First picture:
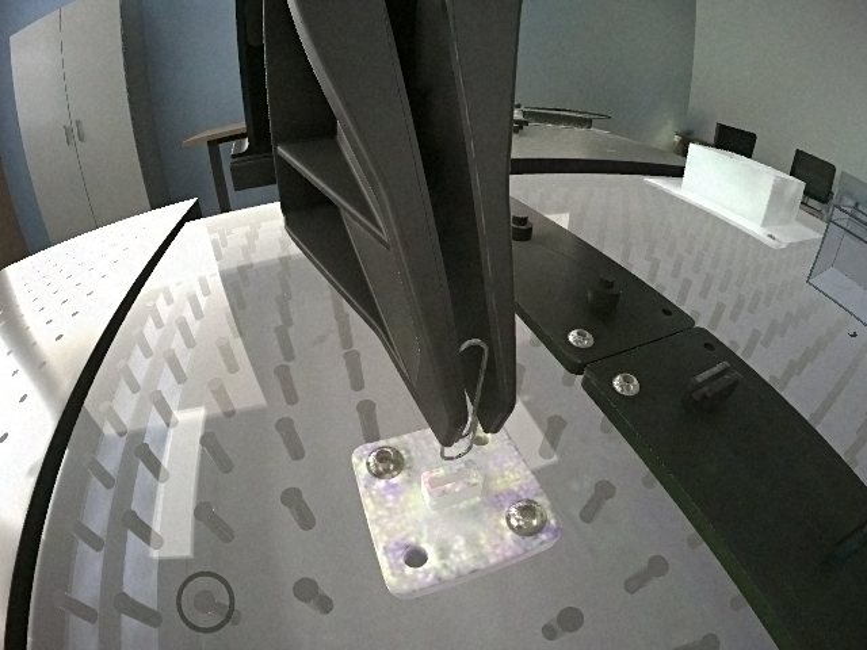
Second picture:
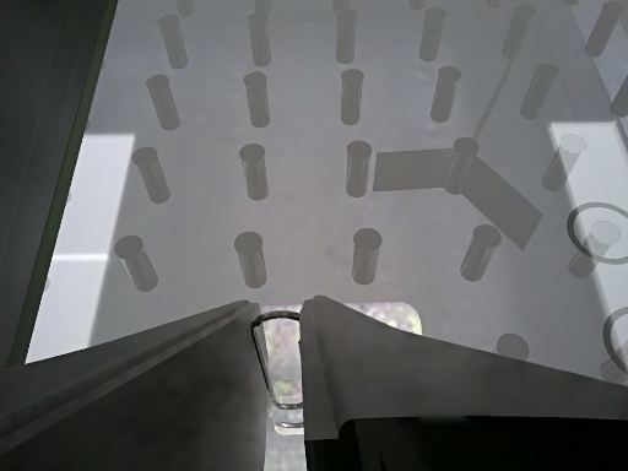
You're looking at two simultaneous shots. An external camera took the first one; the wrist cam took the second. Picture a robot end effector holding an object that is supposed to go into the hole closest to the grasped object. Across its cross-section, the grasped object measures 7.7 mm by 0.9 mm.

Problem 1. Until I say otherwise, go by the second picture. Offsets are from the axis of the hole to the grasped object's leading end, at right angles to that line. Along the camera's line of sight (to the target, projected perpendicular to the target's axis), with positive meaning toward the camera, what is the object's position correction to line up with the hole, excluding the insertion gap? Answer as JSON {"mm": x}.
{"mm": -4}
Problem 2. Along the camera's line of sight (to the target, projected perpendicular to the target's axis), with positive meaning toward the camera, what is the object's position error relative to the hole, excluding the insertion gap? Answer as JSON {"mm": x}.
{"mm": 4}
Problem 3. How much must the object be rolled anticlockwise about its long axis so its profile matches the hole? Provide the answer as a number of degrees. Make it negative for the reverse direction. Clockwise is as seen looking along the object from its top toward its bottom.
-1.4
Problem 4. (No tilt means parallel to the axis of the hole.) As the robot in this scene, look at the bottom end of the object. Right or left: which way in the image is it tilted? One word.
right
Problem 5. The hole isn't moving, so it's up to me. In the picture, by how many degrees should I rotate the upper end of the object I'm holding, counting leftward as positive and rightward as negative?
-1.8°
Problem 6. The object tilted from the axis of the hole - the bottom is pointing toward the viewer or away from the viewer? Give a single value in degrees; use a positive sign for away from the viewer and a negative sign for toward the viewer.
-3.8
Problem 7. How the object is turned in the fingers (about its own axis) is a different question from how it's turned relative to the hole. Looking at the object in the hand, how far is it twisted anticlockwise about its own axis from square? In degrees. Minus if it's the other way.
0.4
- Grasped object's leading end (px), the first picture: (455, 458)
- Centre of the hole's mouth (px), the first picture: (452, 477)
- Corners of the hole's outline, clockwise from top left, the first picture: (428, 480), (471, 467), (475, 475), (432, 488)
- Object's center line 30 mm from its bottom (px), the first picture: (471, 361)
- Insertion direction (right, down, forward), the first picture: [0.01, 0.81, 0.59]
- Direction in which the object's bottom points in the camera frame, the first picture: [-0.05, 0.78, 0.62]
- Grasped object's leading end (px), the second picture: (297, 426)
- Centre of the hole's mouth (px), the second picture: (311, 400)
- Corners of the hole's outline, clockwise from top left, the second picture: (280, 394), (342, 392), (343, 406), (280, 409)
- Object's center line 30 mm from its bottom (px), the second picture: (278, 334)
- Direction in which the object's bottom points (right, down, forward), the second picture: [0.05, 0.60, 0.80]
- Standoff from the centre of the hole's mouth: 1 mm
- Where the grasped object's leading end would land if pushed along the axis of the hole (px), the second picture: (297, 427)
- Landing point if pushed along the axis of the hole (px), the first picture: (455, 460)
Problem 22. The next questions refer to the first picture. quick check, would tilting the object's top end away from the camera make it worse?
no
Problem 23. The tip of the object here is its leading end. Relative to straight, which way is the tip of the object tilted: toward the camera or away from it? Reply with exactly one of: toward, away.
away
